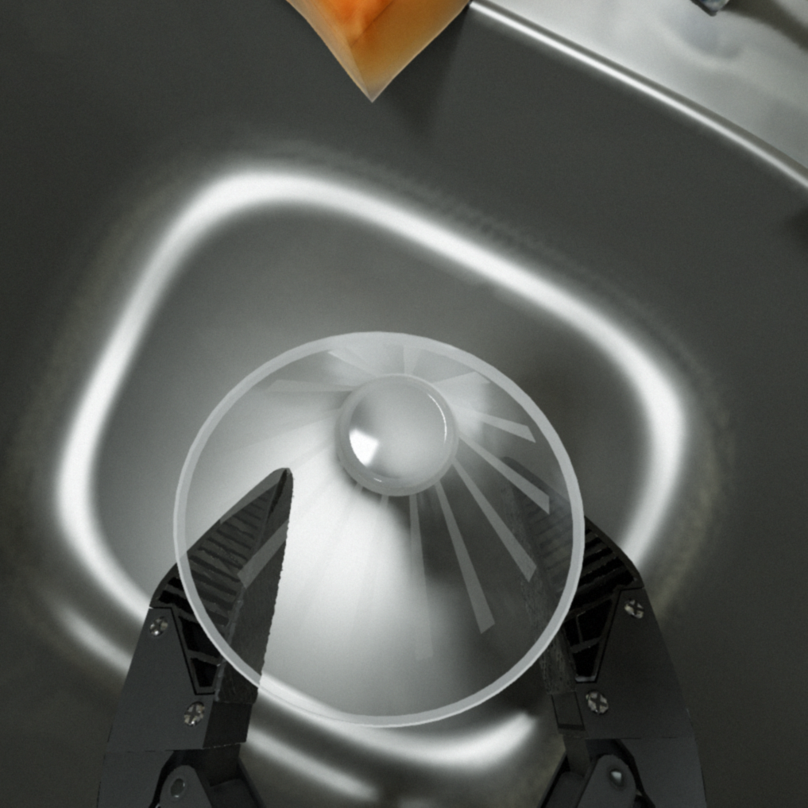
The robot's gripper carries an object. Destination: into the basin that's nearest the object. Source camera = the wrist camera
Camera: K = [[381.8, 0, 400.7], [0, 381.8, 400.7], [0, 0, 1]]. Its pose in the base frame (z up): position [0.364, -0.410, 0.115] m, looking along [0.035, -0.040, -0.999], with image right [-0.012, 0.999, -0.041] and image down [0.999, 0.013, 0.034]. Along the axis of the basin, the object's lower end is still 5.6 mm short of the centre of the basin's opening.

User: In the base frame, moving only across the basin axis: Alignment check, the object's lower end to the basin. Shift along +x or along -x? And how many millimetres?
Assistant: +x, 30.6 mm
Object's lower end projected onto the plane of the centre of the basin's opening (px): (397, 430)
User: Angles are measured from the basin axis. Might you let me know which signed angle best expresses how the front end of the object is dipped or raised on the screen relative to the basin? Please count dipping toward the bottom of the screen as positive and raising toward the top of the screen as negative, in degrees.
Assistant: -4°
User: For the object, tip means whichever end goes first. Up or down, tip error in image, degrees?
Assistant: Up 4°
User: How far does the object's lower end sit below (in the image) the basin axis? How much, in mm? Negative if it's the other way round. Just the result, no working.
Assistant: -30.3
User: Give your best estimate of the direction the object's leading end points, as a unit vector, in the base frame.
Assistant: [-0.07, -0.02, -1.00]
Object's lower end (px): (397, 431)
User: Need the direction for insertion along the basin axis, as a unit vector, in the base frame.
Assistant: [0.00, 0.00, -1.00]
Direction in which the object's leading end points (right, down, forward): [0.03, -0.10, 0.99]
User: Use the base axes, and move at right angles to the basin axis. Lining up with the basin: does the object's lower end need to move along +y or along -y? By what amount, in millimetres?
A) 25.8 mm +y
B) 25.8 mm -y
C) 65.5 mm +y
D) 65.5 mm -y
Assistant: B
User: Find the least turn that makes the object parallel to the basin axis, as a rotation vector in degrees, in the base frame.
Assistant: [1, -4, 0]
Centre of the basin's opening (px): (352, 483)
